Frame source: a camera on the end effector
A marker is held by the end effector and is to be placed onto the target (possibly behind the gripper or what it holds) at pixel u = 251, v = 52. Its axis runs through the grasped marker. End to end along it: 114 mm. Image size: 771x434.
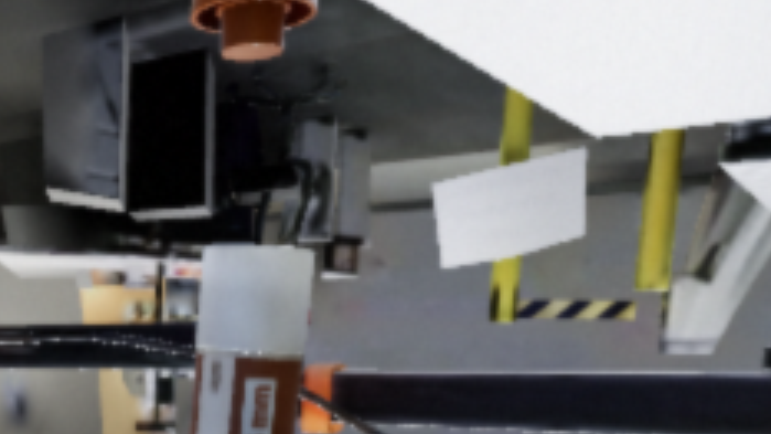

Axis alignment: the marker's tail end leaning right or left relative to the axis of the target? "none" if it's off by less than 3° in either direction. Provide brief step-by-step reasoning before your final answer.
Leading end at (259, 248)
20 mm back along its center line: (247, 370)
If it were straight, that would be at (255, 371)
The difference has a component of 8.0 px left
At about 6.12 px/mm, that's 8.0 / 6.12 = 1.3 mm
Its tail end leans asin(1.3 / 20) = 4° that way, so its leading end points right
Final answer: Left
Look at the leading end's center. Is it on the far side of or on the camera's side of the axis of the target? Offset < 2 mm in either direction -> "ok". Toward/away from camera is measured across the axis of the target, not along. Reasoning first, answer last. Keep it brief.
Leading end at (259, 248), target at (251, 52)
Gap along the axis ≈ 28.5 mm
Pushed straight on, it lands at (264, 64)
Its miss has a component of 13.0 px away from the camera
Scale that way ≈ 1.73 px/mm
Offset = 13.0 / 1.73 = 7.5 mm
Final answer: Far side
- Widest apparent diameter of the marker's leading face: 111 px
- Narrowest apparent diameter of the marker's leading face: 7 px
